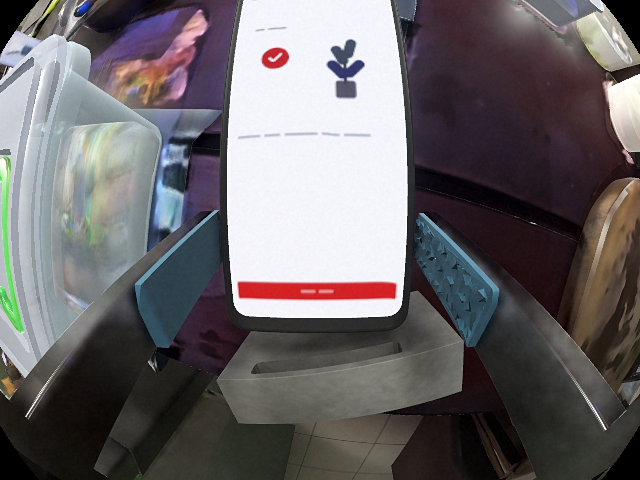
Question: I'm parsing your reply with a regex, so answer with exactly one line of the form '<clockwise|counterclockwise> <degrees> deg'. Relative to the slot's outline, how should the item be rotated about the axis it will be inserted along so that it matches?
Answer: clockwise 4 deg

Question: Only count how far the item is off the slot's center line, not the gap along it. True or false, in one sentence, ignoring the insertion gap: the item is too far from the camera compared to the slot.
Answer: False, it is not too far from the camera.

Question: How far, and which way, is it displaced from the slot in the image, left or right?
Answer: 0.8 mm right

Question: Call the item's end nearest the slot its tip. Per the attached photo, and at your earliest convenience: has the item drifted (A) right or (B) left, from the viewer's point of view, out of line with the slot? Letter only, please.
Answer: A

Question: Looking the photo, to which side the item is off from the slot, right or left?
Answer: Right

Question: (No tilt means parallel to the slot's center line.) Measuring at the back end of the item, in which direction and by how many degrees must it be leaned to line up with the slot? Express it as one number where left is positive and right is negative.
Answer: +12°

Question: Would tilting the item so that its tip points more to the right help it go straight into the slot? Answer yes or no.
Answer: yes

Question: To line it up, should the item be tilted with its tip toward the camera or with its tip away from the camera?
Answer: Tilt it 4° with its tip toward the camera.
